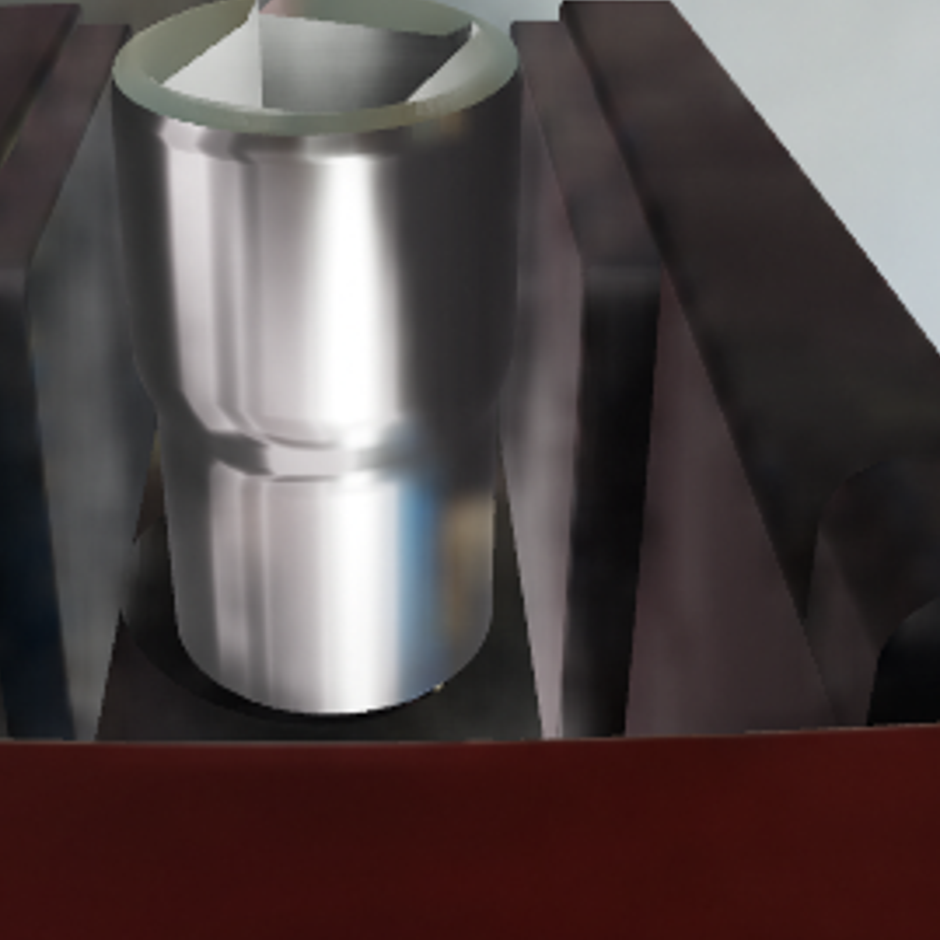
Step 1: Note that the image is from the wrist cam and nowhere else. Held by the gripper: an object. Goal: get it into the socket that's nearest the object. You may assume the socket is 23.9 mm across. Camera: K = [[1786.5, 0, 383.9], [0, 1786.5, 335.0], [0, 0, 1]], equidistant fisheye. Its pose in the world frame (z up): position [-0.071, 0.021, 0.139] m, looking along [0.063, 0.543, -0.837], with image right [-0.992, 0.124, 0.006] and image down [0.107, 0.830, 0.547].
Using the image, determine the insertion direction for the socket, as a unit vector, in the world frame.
[0.25, 0.97, 0.00]
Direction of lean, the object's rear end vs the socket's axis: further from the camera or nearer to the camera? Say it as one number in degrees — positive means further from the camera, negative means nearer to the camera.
3
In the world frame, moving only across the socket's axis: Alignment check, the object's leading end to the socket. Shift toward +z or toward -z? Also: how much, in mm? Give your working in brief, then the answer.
Move to the right ≈ -2.5 mm, along [-0.97, 0.25, 0.07]
Move further from the camera ≈ 5.3 mm, along [-0.07, 0.02, -1.00]
z: -2.5 × 0.07 + 5.3 × -1.0 = -5.5 mm
So: -z, 5.5 mm
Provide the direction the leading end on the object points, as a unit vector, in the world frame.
[0.11, 0.99, 0.06]
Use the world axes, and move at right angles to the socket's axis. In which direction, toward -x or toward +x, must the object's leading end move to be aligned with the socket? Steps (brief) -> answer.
Move to the right ≈ -2.5 mm, along [-0.97, 0.25, 0.07]
Move further from the camera ≈ 5.3 mm, along [-0.07, 0.02, -1.00]
x: -2.5 × -0.97 + 5.3 × -0.07 = 2.1 mm
So: +x
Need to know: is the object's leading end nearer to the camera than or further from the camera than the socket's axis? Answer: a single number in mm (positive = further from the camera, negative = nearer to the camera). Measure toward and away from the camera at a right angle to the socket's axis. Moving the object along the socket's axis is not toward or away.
-5.3
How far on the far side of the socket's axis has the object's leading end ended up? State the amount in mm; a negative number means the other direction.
-5.3
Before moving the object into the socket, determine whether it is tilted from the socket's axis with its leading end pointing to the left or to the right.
right
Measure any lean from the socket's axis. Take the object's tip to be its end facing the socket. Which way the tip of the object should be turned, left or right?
It should be turned to the left.
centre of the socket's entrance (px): (299, 595)
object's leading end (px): (334, 618)
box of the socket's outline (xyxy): [119, 483, 476, 725]
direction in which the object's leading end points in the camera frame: [0.01, 0.87, 0.49]
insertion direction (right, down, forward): [-0.13, 0.83, 0.54]
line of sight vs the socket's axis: 49°
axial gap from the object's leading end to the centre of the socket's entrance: 3.2 mm
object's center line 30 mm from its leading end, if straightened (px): (397, 203)
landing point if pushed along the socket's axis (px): (328, 654)
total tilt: 9°
